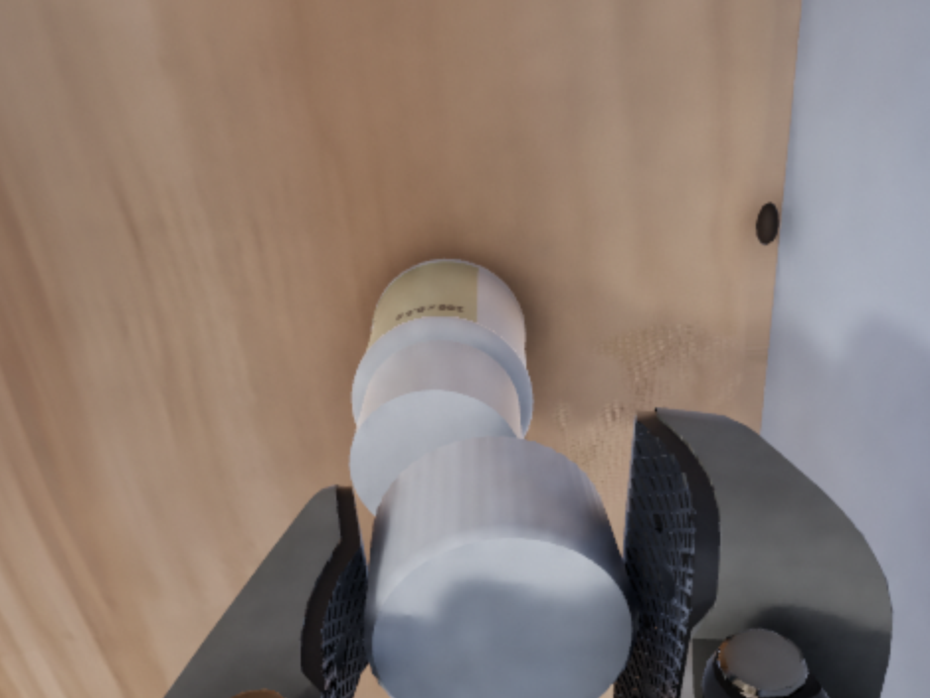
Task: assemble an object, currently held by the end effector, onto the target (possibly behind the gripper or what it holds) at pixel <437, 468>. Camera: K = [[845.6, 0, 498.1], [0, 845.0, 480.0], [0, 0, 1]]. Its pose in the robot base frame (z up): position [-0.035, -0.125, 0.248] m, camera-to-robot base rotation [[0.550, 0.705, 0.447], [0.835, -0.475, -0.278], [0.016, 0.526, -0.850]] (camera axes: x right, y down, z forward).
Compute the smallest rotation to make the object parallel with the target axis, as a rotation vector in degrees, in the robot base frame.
[3, -1, 0]

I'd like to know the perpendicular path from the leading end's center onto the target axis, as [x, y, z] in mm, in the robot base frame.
[-2.7, -9.7, 0.0]

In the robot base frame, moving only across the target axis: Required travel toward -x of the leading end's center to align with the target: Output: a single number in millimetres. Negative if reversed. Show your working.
Move to the right ≈ -9.5 mm, along [0.60, 0.80, 0.00]
Move further from the camera ≈ 3.6 mm, along [0.80, -0.60, 0.00]
x: -9.5 × 0.6 + 3.6 × 0.8 = -2.8 mm
Final answer: 2.8

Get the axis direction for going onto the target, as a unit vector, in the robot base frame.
[0.00, 0.00, -1.00]

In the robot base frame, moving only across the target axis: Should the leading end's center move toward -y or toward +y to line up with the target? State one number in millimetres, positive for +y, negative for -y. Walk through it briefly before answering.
Move to the right ≈ -9.5 mm, along [0.60, 0.80, 0.00]
Move further from the camera ≈ 3.6 mm, along [0.80, -0.60, 0.00]
y: -9.5 × 0.8 + 3.6 × -0.6 = -9.8 mm
Final answer: -9.8

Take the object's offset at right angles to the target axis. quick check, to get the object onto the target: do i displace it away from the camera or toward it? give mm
away from the camera, 3.6 mm

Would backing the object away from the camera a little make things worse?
No

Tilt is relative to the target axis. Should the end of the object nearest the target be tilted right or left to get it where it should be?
right

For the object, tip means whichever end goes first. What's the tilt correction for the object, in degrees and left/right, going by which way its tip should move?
4° right

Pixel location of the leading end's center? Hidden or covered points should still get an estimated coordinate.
(490, 540)

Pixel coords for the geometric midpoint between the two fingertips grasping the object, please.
(492, 494)

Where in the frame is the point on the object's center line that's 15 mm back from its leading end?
(498, 601)

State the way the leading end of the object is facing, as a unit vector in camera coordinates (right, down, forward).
[-0.08, -0.51, 0.85]

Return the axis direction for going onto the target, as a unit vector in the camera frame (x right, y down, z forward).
[-0.02, -0.53, 0.85]

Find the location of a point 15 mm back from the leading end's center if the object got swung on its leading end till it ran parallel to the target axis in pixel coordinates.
(491, 602)

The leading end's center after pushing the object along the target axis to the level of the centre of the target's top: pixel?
(489, 453)
